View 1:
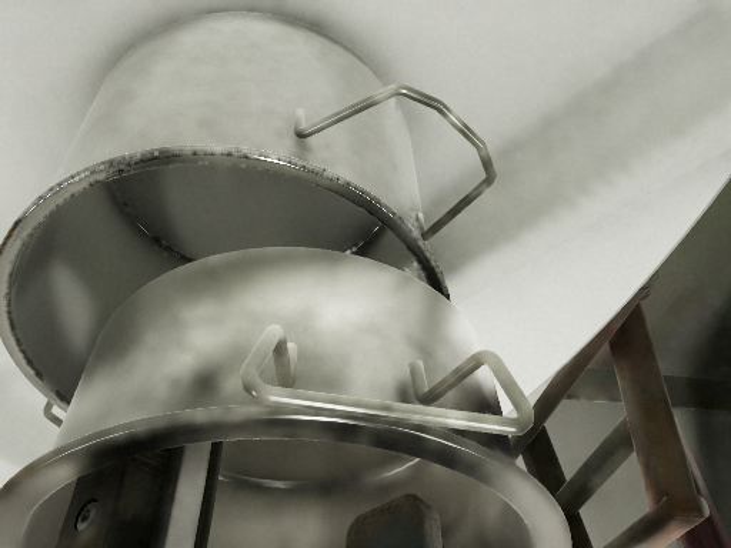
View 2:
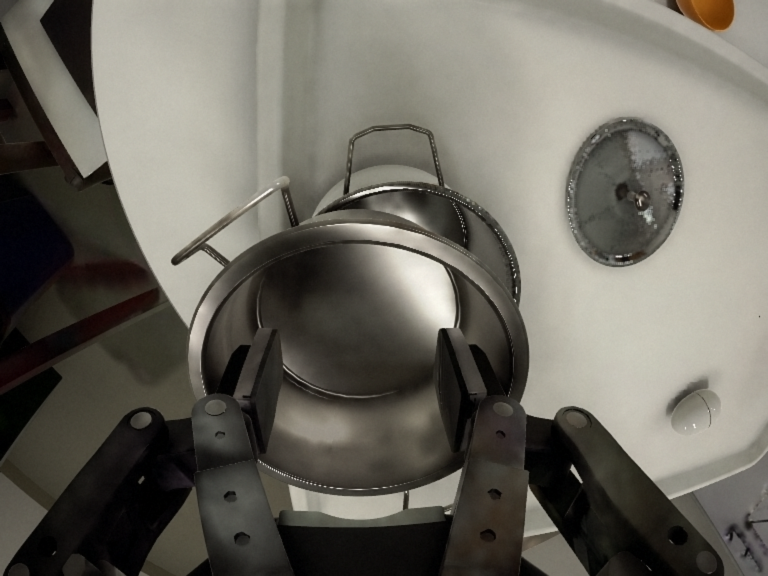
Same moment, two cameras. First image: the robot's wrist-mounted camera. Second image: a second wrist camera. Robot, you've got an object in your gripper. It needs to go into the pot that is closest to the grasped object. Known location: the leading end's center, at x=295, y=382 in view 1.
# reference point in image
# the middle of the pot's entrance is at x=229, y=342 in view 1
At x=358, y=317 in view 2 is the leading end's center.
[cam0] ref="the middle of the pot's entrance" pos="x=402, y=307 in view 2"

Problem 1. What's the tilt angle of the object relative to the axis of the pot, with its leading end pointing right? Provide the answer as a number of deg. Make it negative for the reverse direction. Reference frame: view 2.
0
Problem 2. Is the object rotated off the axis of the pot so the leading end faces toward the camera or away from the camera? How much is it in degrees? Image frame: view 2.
Away, 1°
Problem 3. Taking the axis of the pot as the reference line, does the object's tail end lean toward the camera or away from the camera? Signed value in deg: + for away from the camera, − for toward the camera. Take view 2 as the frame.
-1
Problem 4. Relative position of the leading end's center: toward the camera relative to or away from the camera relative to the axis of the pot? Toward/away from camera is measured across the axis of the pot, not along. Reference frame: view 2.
Away
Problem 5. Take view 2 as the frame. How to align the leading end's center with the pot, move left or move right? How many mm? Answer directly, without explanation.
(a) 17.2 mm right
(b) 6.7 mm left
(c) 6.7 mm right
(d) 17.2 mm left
a
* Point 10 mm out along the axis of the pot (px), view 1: x=224, y=378
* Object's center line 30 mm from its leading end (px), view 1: x=287, y=506
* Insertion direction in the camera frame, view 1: [-0.03, -0.67, 0.74]
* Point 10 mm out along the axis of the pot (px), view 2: x=405, y=320
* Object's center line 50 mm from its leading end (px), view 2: x=357, y=408
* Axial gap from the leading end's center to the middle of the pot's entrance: 2.8 mm
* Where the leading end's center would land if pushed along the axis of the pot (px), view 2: x=358, y=314
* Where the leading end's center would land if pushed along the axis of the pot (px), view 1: x=295, y=372
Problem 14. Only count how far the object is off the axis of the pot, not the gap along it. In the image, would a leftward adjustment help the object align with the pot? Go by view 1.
Yes
